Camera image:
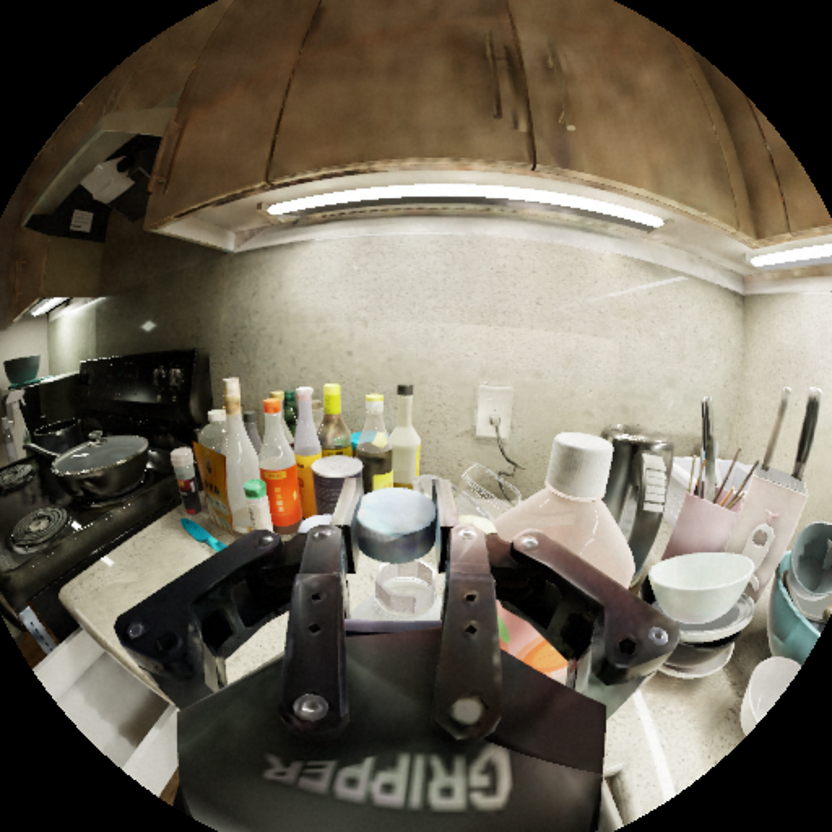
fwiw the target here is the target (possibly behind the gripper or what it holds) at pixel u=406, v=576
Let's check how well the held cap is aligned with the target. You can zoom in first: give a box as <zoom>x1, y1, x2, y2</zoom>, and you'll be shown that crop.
<zoom>310, 480, 480, 650</zoom>
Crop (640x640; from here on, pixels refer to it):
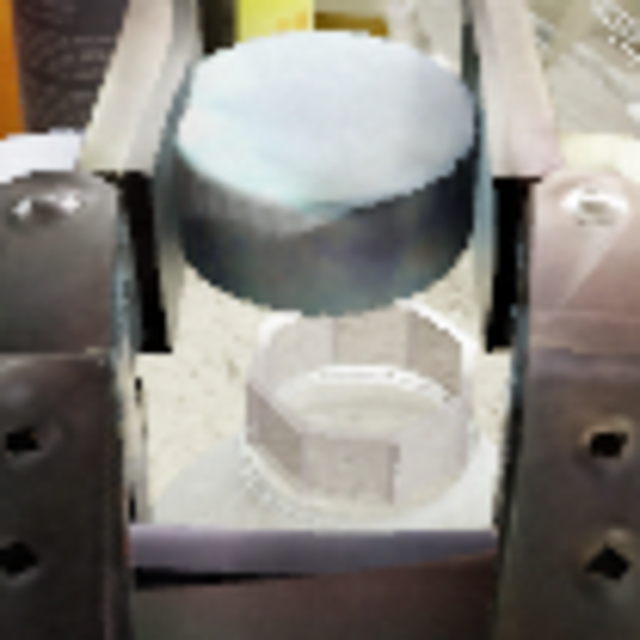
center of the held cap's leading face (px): [321, 215]
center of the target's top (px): [363, 362]
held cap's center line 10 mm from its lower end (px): [321, 142]
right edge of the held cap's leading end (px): [474, 216]
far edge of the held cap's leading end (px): [325, 128]
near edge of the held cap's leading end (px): [317, 320]
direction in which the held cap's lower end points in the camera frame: [-0.03, 0.95, 0.31]
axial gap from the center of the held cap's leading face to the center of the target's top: 19.7 mm
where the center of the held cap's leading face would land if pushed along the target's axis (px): [320, 350]
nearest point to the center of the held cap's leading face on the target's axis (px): [367, 227]
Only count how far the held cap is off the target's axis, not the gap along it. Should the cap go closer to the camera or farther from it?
Closer
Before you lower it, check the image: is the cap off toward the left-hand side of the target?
Yes
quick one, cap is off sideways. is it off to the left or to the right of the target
to the left
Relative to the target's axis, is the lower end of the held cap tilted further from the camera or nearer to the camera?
further
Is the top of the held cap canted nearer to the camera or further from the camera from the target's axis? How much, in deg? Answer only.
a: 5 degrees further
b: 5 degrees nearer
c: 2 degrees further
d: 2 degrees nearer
b
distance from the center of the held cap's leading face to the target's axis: 5.3 mm
